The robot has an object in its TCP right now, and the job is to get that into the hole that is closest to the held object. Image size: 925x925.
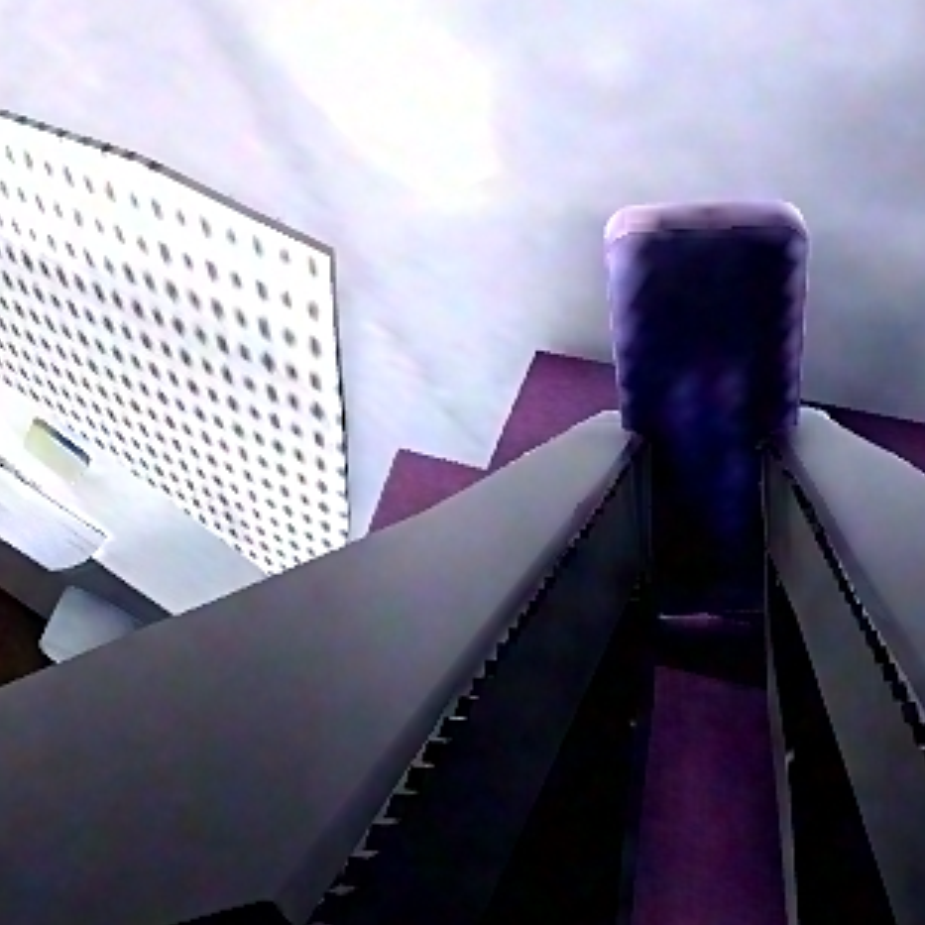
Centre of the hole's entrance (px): x=713, y=646
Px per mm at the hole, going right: 10.7
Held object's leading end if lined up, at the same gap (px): x=713, y=639
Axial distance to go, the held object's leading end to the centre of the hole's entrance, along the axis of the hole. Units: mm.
Can't tell exactly when looking along the axis: about 0 to 11 mm. A side view would help.
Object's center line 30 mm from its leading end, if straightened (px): x=716, y=484
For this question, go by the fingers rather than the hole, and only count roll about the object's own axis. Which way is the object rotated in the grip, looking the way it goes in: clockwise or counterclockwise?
counterclockwise
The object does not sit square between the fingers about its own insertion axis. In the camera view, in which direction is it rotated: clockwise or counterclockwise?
Counterclockwise
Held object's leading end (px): x=712, y=599
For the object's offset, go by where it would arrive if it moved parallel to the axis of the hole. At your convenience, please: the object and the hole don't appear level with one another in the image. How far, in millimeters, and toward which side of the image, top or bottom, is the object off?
Toward the top, 4 mm
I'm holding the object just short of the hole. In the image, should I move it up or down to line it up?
down
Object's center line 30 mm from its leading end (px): x=707, y=328
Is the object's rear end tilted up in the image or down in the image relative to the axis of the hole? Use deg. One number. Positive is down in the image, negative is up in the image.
-23.6
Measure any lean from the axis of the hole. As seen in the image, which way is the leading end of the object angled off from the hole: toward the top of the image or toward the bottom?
bottom
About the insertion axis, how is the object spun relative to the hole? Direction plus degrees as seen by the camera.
CCW 16.7°
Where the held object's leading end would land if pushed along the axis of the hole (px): x=712, y=608
